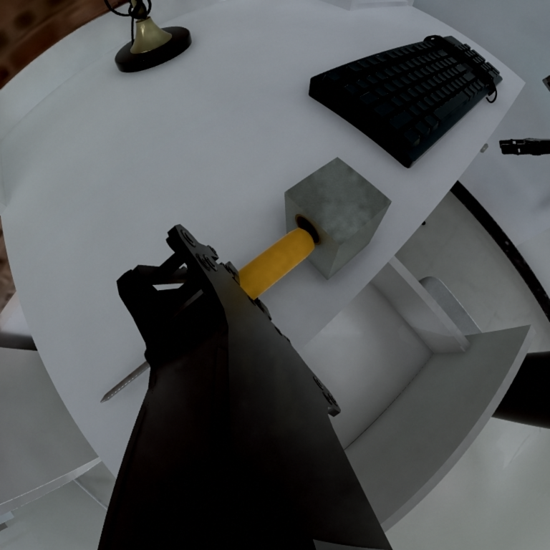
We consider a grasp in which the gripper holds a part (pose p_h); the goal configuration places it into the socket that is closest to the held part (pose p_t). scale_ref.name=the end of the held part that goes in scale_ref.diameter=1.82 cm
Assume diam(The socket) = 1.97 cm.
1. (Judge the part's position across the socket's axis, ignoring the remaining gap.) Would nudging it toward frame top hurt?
No
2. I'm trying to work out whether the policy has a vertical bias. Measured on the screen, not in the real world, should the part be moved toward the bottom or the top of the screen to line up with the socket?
Top
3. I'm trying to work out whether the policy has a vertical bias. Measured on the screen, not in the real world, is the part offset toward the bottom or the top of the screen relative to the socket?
Bottom
